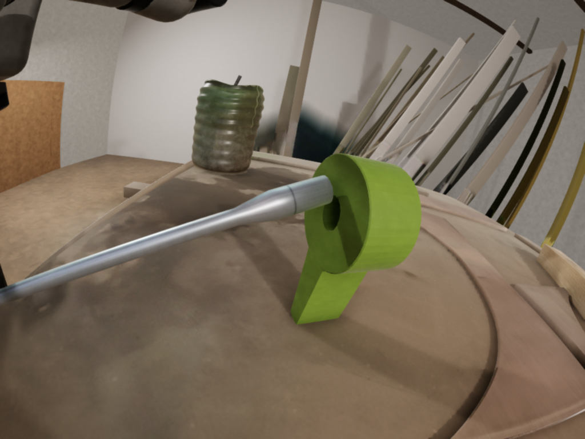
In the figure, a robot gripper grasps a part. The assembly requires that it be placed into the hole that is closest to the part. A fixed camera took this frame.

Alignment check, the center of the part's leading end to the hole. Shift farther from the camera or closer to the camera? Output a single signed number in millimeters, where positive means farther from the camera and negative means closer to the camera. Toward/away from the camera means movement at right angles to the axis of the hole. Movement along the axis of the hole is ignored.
+1.7
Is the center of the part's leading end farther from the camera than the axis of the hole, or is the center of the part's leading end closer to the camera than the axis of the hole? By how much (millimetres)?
Closer, 1.7 mm
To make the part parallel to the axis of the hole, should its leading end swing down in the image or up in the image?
Down
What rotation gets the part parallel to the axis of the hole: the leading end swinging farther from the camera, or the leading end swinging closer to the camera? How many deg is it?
Farther, 1°
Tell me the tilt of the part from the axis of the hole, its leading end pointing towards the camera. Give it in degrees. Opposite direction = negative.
+1
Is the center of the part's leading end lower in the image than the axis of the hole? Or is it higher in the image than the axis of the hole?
Higher
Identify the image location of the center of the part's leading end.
(326, 189)
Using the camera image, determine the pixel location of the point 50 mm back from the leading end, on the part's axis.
(232, 220)
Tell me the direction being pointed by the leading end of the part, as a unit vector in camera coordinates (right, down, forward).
[0.89, -0.32, 0.34]
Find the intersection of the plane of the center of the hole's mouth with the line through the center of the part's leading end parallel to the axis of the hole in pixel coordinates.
(334, 190)
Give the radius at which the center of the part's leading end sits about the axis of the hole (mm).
12.4 mm
